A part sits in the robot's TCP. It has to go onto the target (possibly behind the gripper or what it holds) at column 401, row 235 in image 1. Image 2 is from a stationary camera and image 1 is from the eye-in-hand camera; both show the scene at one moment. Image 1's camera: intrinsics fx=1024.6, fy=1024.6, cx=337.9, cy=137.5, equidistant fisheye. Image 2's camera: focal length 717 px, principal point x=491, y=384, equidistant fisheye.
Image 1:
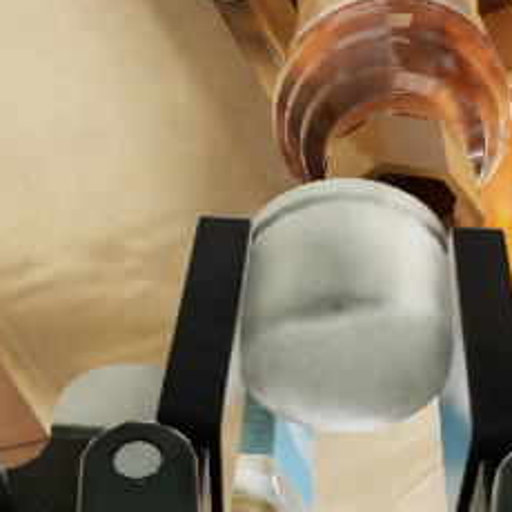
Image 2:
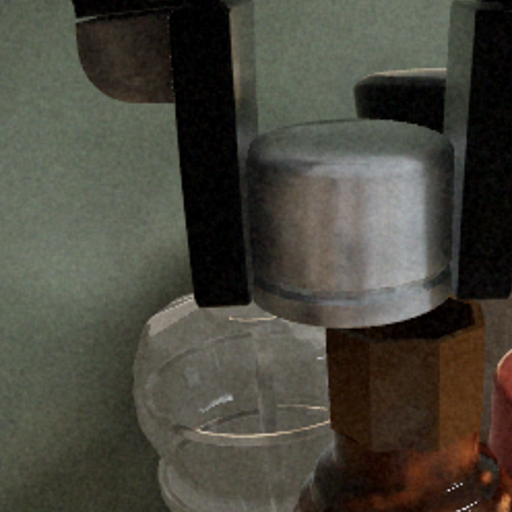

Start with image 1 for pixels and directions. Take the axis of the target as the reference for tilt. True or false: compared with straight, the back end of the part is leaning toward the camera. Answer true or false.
false

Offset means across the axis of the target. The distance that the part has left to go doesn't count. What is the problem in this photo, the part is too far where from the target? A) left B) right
A
